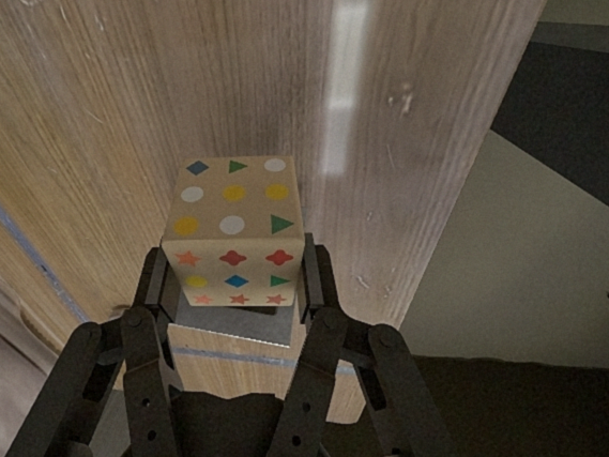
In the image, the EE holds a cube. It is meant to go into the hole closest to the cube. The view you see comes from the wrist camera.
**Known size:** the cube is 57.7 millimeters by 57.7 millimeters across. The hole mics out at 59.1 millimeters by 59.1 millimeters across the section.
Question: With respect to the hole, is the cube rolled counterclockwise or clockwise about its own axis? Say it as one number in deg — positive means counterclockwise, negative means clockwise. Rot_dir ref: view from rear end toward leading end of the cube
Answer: 9.6
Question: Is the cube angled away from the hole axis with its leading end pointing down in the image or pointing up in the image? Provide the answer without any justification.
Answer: down
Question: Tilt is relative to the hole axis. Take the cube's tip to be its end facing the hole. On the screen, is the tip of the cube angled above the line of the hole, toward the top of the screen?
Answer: No
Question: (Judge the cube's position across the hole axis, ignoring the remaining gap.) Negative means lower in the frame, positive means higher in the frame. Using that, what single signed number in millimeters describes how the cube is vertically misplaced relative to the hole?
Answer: -3 mm
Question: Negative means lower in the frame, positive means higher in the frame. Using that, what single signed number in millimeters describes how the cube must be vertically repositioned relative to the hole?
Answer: +3 mm
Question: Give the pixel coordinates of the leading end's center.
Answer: (241, 263)
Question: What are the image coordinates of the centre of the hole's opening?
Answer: (242, 267)
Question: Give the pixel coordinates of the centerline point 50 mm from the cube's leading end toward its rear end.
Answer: (235, 205)
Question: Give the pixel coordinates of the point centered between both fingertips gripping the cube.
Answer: (237, 248)
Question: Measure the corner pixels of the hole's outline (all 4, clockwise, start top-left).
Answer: (210, 221), (288, 234), (276, 316), (193, 300)
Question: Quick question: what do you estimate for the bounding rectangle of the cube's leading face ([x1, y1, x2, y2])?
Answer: [189, 227, 292, 306]
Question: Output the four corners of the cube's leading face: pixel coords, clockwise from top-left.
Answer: (201, 229), (285, 227), (292, 306), (189, 306)
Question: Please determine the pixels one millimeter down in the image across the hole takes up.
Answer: 1.4
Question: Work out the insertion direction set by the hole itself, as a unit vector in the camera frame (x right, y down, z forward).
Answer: [0.02, 0.24, 0.97]
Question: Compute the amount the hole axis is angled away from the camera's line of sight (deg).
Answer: 9.7 deg
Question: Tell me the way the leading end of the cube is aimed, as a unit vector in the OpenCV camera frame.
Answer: [0.07, 0.60, 0.80]
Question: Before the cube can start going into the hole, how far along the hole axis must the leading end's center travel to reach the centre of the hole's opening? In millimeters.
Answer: Unclear when looking along the axis: about 21 to 42 mm. A side view would help.
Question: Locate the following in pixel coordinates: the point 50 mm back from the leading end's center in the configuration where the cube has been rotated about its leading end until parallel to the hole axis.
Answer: (239, 243)
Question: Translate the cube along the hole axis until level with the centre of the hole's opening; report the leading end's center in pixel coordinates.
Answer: (242, 271)
